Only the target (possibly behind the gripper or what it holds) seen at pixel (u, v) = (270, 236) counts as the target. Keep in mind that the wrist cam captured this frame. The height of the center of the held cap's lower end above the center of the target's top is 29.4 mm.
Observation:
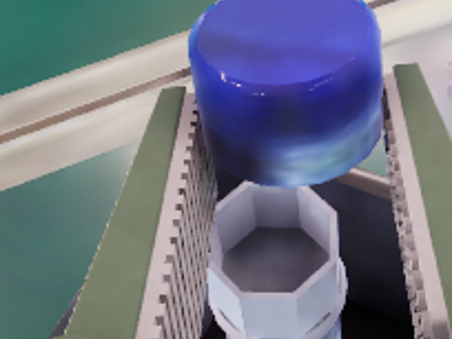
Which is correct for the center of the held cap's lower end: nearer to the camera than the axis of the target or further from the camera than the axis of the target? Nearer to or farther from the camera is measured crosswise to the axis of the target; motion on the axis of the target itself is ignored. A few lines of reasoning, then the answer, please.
Lower end at [292, 120], target at [270, 236]
Gap along the axis ≈ 29.4 mm
Pushed straight on, it lands at [300, 203]
Its miss has a component of 29.6 px further from the camera
Scale that way ≈ 4.34 px/mm
Offset = 29.6 / 4.34 = 6.8 mm
Answer: Further

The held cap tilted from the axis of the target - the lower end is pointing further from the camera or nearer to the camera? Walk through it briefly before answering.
If it were straight, the held cap would be seen about 36° from end-on
It's seen about 48° from end-on
Its top leans 48 - 36 = 12° further from the camera, so its lower end points nearer to the camera
Answer: Nearer

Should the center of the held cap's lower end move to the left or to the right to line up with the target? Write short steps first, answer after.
Lower end at [292, 120], target at [270, 236]
Gap along the axis ≈ 29.4 mm
Pushed straight on, it lands at [300, 203]
Its miss has a component of 33.0 px to the right
Scale that way ≈ 4.86 px/mm
Offset = 33.0 / 4.86 = 6.8 mm
Answer: Left

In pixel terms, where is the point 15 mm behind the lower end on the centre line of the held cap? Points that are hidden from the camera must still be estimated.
[285, 57]

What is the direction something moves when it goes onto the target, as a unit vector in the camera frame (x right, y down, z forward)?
[0.07, 0.71, 0.70]

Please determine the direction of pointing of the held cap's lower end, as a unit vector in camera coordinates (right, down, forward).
[0.09, 0.84, 0.54]

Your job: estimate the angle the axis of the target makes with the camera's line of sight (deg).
30

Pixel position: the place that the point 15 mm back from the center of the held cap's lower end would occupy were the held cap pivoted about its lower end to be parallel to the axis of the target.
[287, 70]
